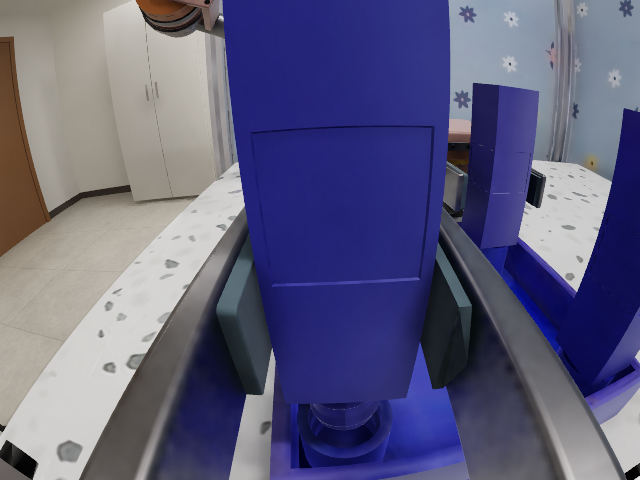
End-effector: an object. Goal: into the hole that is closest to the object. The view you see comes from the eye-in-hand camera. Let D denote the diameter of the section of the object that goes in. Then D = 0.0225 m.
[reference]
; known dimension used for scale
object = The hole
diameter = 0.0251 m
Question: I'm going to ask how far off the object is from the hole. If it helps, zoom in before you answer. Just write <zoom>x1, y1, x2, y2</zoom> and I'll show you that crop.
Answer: <zoom>160, 170, 450, 460</zoom>
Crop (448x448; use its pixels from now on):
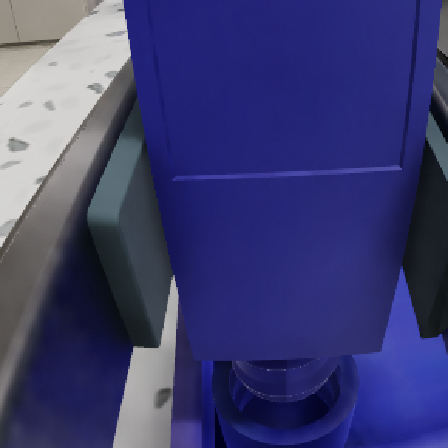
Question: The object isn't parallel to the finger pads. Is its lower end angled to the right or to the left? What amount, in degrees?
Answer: 0°
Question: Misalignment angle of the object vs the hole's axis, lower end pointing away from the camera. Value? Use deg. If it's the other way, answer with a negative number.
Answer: 0
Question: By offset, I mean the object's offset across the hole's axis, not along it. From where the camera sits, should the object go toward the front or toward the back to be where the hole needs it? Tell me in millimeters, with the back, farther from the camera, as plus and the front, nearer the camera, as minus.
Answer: -2 mm
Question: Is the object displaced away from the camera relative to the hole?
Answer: Yes
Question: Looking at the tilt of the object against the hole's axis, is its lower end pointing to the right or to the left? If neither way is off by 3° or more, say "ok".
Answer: ok
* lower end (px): [283, 363]
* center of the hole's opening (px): [285, 379]
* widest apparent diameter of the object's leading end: 95 px
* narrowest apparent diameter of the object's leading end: 78 px
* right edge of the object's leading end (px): [331, 361]
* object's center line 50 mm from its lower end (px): [282, 182]
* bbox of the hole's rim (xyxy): [228, 335, 342, 429]
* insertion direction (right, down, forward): [0.06, 0.88, 0.47]
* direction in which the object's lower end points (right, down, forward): [0.05, 0.88, 0.48]
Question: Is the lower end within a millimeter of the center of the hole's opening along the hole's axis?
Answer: no
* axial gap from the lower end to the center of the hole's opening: 4 mm
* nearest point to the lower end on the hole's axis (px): [285, 369]
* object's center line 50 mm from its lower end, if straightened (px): [279, 182]
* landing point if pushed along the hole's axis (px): [283, 373]
